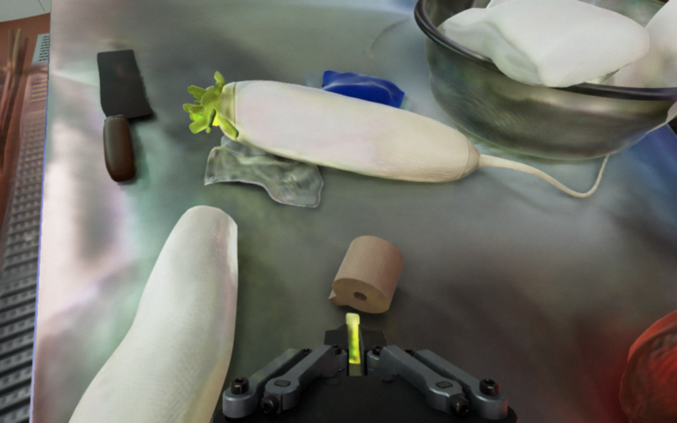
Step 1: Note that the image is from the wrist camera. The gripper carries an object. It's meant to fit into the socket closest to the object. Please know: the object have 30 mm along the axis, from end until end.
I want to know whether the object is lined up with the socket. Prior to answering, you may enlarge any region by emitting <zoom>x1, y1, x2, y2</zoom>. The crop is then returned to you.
<zoom>290, 260, 390, 360</zoom>
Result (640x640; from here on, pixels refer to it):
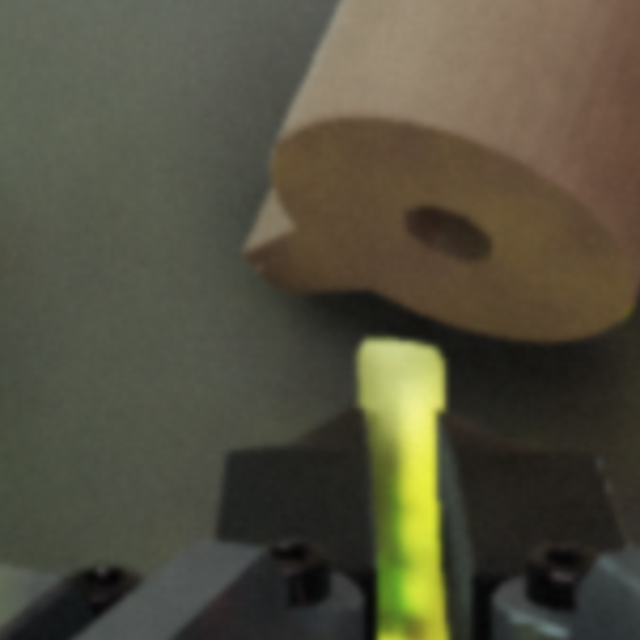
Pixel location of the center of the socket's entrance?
[448, 234]
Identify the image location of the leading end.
[398, 339]
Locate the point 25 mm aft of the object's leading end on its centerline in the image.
[404, 606]
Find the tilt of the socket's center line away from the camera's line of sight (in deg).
62°
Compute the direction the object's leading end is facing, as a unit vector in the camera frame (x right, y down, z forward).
[0.00, -0.87, 0.49]
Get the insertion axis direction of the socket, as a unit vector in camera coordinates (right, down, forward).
[0.37, -0.69, 0.62]
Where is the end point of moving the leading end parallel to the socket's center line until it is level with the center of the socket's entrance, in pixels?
[451, 204]
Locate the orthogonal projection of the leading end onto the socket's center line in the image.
[396, 367]
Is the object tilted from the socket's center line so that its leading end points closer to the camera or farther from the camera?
Closer
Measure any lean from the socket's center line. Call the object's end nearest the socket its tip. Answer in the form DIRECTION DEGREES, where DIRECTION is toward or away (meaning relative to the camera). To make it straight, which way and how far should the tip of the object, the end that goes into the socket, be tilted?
away 11
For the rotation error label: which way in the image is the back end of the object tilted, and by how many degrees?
Right, 23°
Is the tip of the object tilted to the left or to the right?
The tip is tilted to the left.
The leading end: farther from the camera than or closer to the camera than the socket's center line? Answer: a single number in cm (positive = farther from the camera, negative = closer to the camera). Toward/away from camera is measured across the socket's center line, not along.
-0.63
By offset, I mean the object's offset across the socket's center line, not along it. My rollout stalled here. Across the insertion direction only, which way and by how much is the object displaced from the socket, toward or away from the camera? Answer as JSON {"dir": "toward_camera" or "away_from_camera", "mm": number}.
{"dir": "toward_camera", "mm": 6.3}
